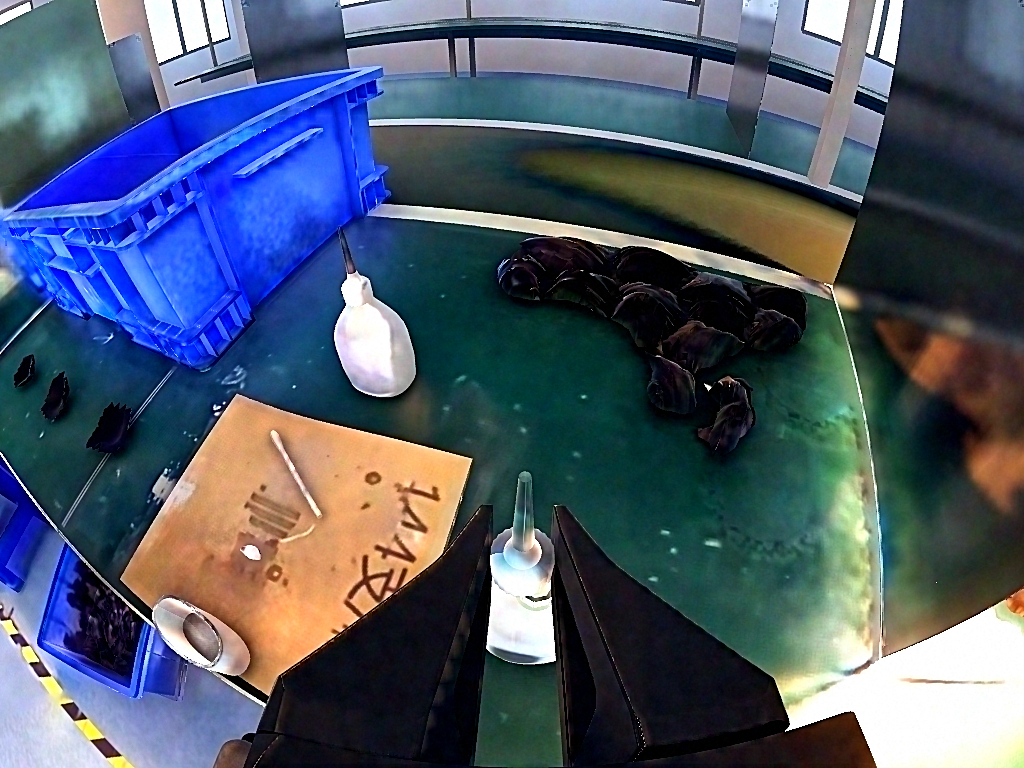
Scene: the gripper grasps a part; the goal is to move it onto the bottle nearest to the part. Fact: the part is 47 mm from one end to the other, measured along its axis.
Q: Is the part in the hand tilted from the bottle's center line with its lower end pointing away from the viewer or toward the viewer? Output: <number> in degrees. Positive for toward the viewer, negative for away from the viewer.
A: 2
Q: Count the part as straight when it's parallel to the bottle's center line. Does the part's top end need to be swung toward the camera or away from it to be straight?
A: The top end needs to be swung toward the camera.
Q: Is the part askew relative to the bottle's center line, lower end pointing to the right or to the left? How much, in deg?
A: 0°
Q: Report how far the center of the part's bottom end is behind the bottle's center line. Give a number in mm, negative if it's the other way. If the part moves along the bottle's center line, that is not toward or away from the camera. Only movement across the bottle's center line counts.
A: -3.5
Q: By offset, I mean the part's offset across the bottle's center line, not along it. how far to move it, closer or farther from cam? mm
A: farther, 3.5 mm
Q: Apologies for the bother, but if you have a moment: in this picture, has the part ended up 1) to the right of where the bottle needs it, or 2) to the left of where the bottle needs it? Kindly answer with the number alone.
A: 2
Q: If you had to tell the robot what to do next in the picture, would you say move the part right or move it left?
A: I'd say move it right.
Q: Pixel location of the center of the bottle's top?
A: (537, 583)
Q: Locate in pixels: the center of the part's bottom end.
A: (521, 568)
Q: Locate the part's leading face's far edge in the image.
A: (524, 539)
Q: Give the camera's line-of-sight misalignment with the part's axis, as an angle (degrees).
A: 20°
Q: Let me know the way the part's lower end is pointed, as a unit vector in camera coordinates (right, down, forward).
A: [0.01, 0.68, 0.73]
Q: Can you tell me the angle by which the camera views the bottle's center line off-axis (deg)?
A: 16°
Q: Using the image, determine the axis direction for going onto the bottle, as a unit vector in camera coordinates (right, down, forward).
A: [0.01, 0.66, 0.75]
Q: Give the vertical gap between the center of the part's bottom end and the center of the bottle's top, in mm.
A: 26.0 mm
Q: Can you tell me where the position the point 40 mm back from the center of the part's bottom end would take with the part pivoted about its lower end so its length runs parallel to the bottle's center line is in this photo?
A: (522, 500)
